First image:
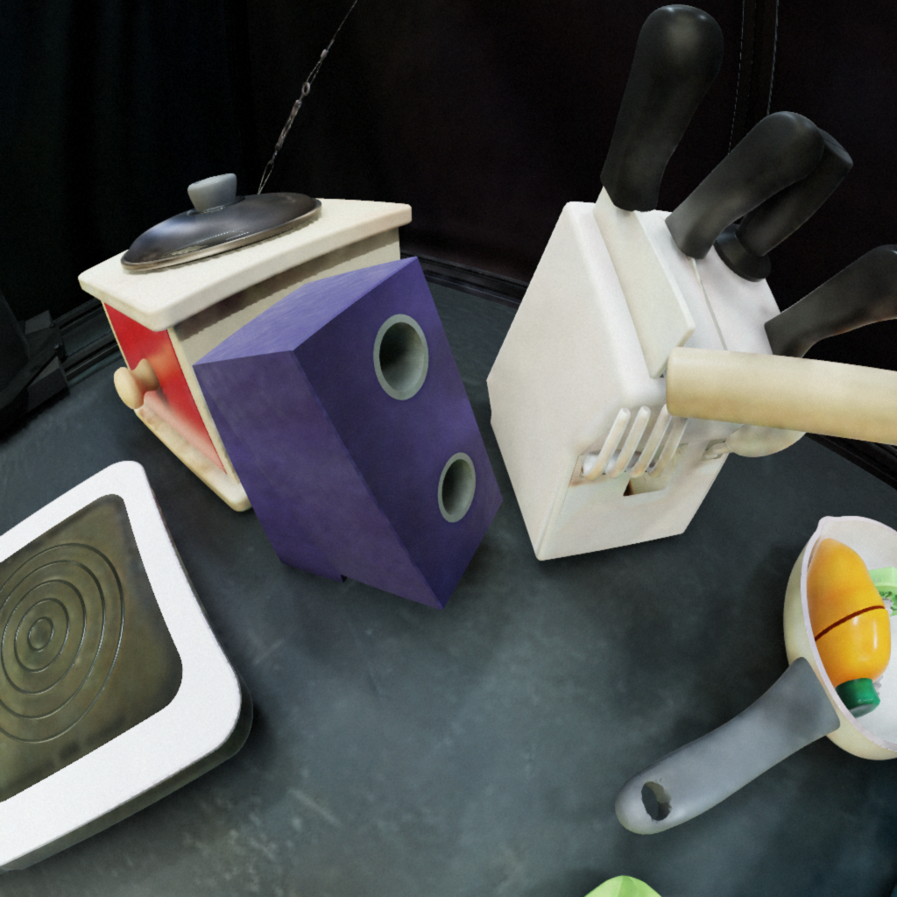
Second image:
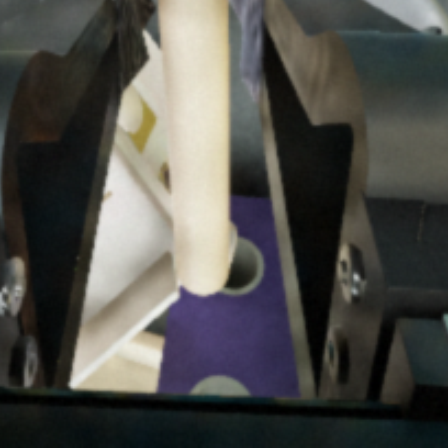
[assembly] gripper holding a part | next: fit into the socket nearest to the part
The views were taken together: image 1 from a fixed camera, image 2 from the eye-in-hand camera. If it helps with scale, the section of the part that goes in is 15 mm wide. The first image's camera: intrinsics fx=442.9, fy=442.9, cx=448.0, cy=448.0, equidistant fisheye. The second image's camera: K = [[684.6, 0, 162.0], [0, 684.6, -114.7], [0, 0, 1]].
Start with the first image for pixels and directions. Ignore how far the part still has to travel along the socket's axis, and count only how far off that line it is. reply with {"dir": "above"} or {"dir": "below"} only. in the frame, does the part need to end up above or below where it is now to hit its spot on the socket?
{"dir": "above"}
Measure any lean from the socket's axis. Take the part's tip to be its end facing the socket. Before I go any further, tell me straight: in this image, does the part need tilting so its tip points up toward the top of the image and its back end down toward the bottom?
No
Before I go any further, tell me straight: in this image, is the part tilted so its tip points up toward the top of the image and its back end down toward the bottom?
Yes
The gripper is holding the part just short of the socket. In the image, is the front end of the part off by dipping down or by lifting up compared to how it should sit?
up
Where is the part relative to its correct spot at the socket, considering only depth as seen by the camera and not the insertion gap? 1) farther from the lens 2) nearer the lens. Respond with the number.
1
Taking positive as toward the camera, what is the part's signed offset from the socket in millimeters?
-5.7 mm
